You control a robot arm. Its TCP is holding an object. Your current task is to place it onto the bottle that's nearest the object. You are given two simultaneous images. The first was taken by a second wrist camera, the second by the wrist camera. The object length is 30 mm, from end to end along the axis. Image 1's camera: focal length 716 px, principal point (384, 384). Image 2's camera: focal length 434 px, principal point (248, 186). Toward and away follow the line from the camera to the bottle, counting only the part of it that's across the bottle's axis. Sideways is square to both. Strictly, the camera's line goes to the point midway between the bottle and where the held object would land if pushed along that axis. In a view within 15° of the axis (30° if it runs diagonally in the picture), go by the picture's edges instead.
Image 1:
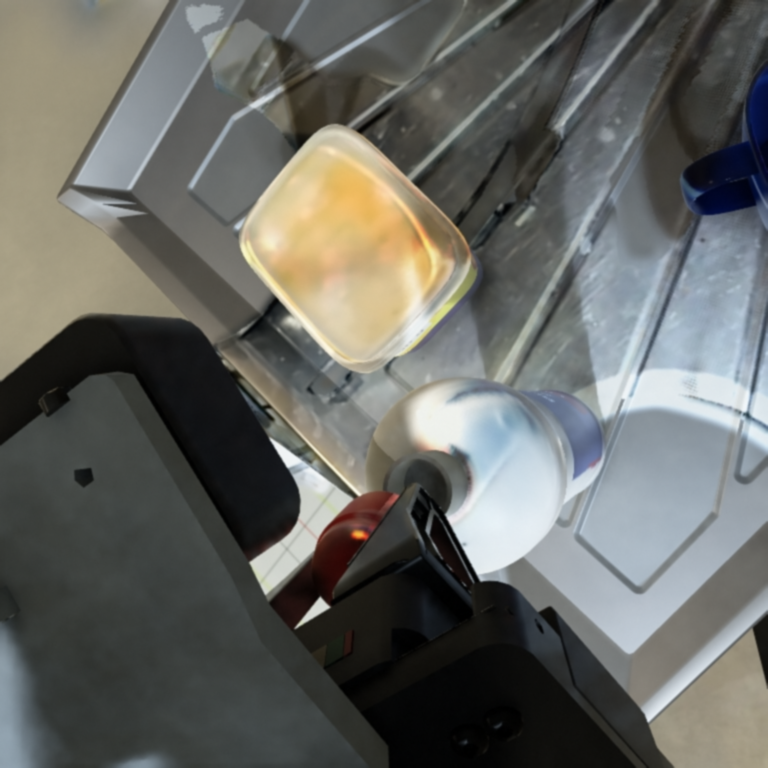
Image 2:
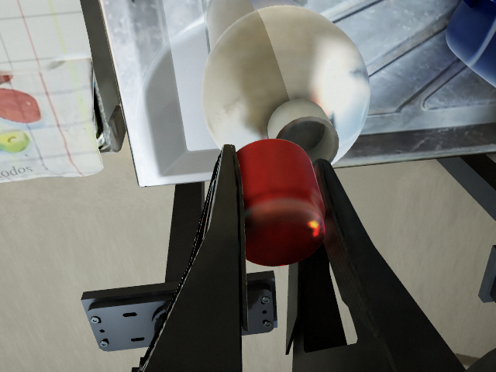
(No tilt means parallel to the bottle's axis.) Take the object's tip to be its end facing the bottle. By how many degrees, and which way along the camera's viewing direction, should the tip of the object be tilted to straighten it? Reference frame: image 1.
5° toward the camera
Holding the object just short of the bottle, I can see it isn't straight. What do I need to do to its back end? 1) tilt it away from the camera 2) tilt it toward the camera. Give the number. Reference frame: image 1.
1
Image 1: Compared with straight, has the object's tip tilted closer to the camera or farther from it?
Farther from the camera.
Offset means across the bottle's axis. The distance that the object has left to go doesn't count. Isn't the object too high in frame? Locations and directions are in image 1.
No
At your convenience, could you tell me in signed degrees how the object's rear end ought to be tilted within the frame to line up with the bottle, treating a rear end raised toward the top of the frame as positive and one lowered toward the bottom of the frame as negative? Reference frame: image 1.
+11°
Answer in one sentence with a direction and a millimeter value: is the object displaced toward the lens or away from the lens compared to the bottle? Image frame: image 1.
It is displaced 11.6 mm away from the lens.
